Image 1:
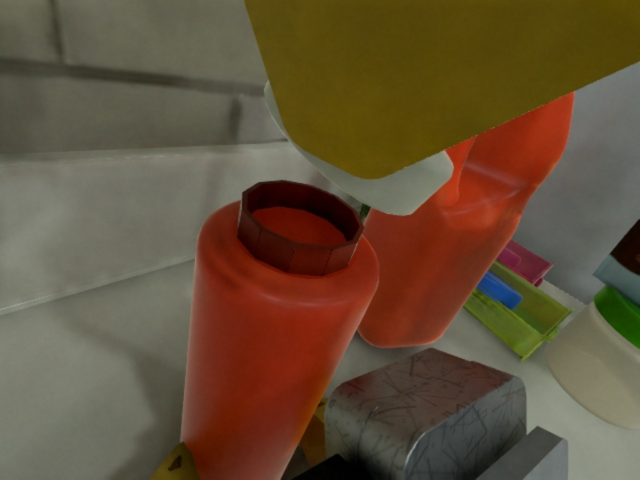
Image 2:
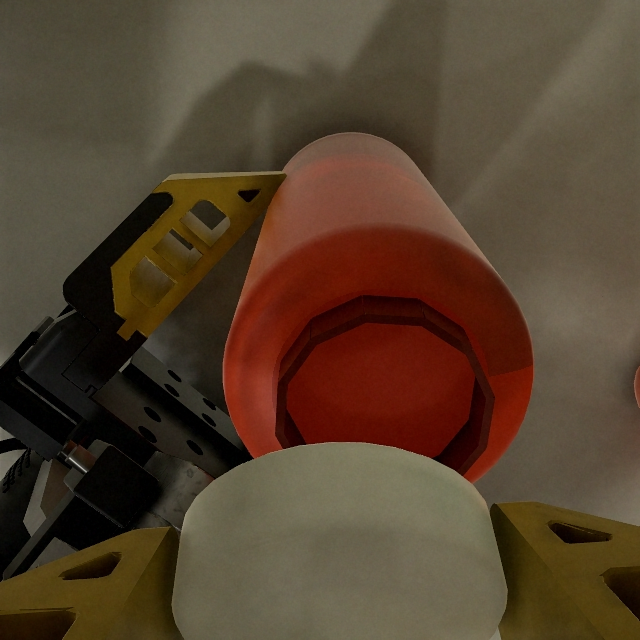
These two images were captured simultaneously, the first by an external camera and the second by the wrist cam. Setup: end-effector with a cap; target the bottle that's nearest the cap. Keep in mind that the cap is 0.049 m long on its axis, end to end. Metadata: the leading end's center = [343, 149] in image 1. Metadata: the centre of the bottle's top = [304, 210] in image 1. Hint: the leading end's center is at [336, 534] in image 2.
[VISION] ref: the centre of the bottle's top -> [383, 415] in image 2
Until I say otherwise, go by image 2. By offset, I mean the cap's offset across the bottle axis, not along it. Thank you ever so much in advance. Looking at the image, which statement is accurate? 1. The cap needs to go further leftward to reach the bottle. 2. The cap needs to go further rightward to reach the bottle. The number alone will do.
2
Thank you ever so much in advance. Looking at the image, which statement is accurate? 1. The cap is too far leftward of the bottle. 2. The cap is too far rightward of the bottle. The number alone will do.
1
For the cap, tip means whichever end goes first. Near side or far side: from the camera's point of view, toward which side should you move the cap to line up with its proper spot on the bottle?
Near side
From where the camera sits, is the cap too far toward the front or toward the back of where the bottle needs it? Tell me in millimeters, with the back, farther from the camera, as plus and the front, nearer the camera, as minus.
+5 mm
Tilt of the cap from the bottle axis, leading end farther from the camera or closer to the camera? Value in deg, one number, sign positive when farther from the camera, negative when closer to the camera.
-21
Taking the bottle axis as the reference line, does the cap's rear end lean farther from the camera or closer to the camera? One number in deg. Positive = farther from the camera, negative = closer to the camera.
21
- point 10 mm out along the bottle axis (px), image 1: [313, 177]
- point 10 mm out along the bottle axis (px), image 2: [388, 448]
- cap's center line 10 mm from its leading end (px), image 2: [339, 606]
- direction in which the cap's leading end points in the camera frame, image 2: [-0.02, -0.66, 0.75]
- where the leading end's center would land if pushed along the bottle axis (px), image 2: [334, 450]
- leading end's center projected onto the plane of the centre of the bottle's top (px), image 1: [317, 230]
